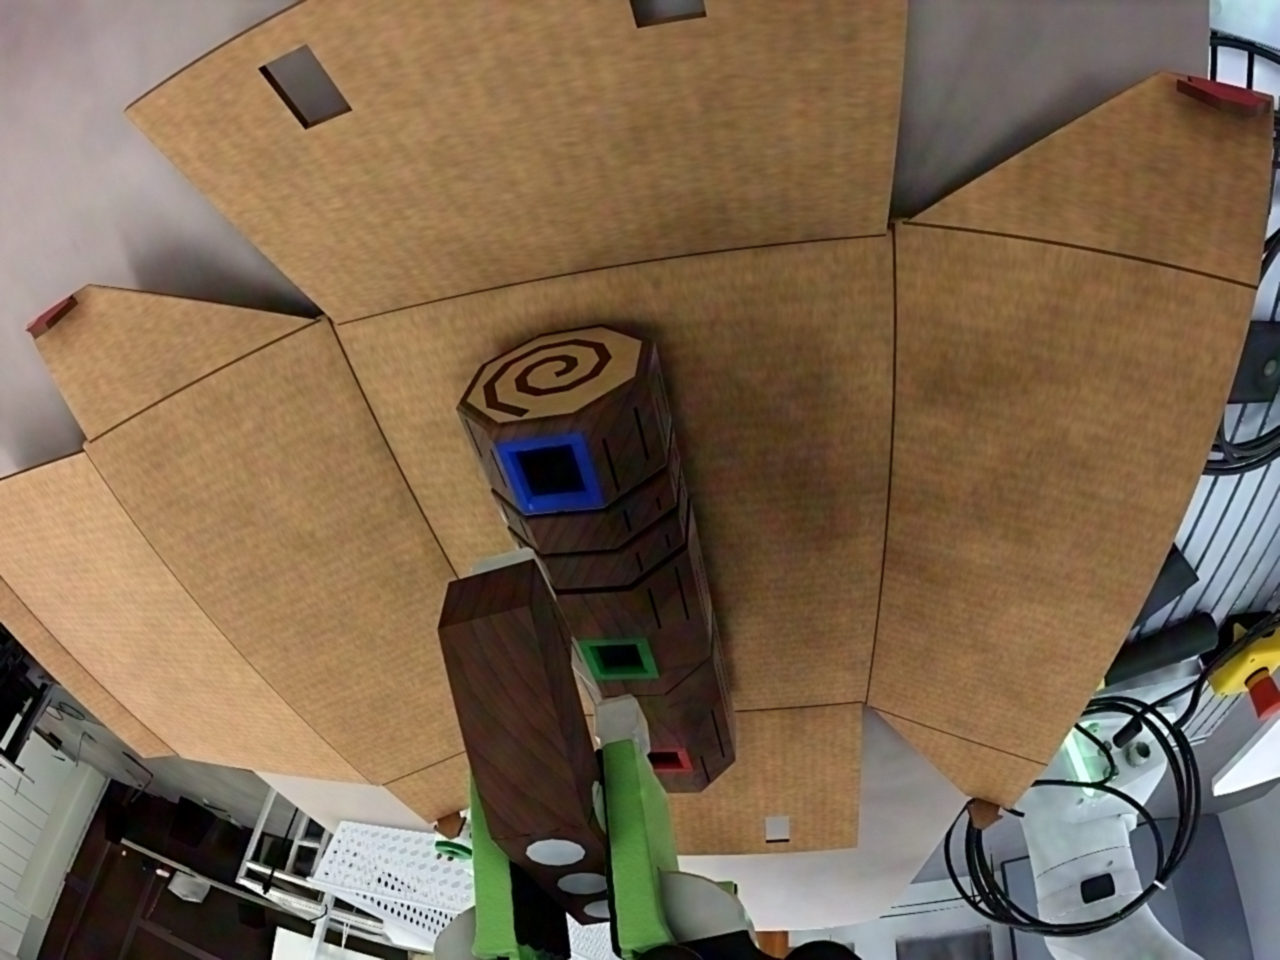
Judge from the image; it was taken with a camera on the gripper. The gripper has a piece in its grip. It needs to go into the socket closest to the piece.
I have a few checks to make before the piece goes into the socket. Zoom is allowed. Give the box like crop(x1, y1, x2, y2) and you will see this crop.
crop(540, 590, 720, 770)
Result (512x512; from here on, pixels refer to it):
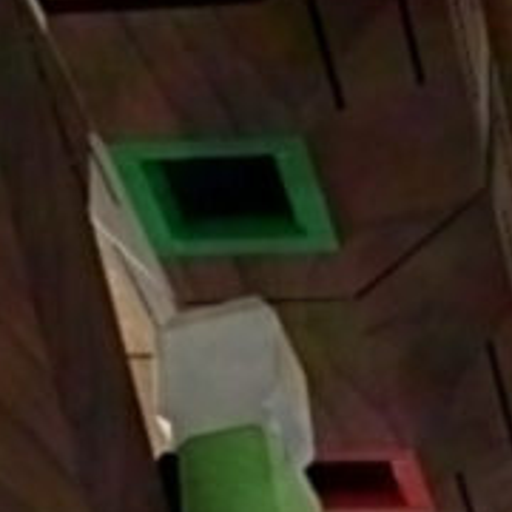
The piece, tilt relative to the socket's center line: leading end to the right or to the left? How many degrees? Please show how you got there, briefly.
Leading end at [227, 330]
10 mm back along its center line: [234, 408]
If it were straight, that would be at [215, 418]
The difference has a component of 16.7 px to the right
At about 10.57 px/mm, that's 16.7 / 10.57 = 1.6 mm
Its rear end leans asin(1.6 / 10) = 9° that way, so its leading end points to the left
Answer: 9° left
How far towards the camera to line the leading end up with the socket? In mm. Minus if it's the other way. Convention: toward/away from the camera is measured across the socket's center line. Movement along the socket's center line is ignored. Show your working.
Leading end at [227, 330], socket at [224, 198]
Gap along the axis ≈ 18.3 mm
Pushed straight in, it lands at [247, 180]
Its miss has a component of 20.6 px nearer to the camera
Scale that way ≈ 5.29 px/mm
Offset = 20.6 / 5.29 = 3.9 mm
Answer: -3.9
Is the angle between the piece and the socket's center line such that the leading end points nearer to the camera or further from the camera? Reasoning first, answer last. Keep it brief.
If it were straight, the piece would be seen about 60° from end-on
It's seen about 50° from end-on
Its rear end leans 60 - 50 = 10° nearer to the camera, so its leading end points further from the camera
Answer: Further
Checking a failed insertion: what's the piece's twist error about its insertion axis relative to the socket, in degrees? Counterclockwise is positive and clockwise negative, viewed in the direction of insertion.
5°
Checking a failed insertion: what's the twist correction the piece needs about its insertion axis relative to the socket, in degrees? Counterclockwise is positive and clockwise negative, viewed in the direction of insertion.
-5°
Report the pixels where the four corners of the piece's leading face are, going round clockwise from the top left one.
[162, 311], [261, 286], [290, 348], [194, 371]
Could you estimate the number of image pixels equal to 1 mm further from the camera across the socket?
5.2
